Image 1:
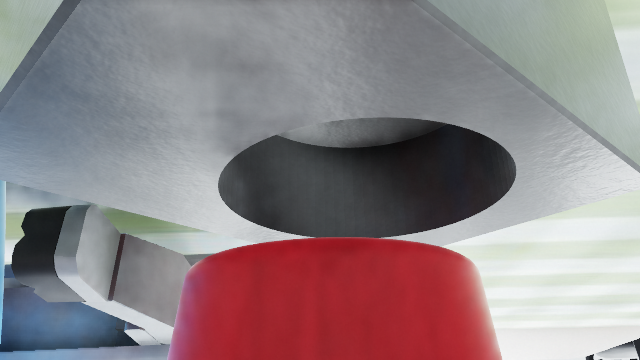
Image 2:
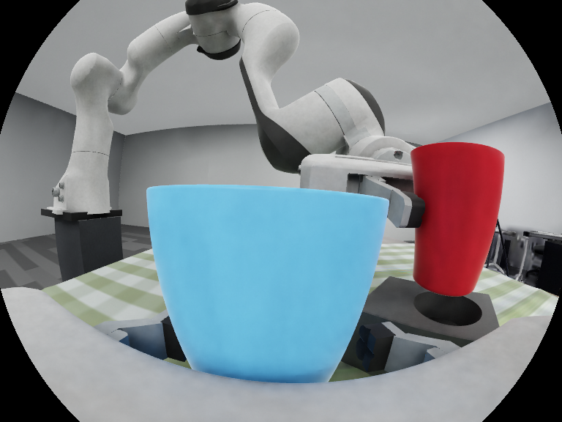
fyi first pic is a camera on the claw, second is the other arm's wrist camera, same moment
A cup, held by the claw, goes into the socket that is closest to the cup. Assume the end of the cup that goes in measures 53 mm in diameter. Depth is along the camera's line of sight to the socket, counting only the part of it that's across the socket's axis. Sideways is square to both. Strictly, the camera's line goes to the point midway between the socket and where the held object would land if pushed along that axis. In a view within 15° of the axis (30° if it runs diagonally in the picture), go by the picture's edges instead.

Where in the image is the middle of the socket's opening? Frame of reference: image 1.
(364, 192)

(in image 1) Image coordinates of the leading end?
(331, 272)

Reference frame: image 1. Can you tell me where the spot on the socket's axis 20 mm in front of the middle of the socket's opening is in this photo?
(370, 299)

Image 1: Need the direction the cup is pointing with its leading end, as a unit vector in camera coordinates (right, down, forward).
[-0.02, -0.93, 0.37]

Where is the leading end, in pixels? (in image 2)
(443, 282)

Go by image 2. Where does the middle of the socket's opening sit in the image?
(448, 305)

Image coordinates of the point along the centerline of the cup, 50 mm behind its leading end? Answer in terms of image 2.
(456, 205)

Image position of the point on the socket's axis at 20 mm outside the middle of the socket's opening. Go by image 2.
(455, 278)

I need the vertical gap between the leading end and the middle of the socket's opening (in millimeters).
16.4 mm

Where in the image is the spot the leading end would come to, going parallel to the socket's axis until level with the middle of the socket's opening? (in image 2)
(437, 304)

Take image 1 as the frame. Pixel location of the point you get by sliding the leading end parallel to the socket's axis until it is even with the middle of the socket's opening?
(328, 182)

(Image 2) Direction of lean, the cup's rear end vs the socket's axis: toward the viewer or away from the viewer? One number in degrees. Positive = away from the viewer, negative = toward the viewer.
-2

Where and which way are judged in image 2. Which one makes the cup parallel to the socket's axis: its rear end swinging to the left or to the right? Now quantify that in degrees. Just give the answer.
Left, 2°

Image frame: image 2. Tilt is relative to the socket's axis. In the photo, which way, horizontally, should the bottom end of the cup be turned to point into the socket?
Right

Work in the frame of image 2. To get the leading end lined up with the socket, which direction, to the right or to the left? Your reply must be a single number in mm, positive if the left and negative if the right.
-8.4

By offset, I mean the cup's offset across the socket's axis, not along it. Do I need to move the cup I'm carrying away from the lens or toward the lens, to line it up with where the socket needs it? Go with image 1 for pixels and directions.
I need to move it away from the lens.

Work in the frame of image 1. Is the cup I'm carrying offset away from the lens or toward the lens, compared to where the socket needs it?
It's offset toward the lens.
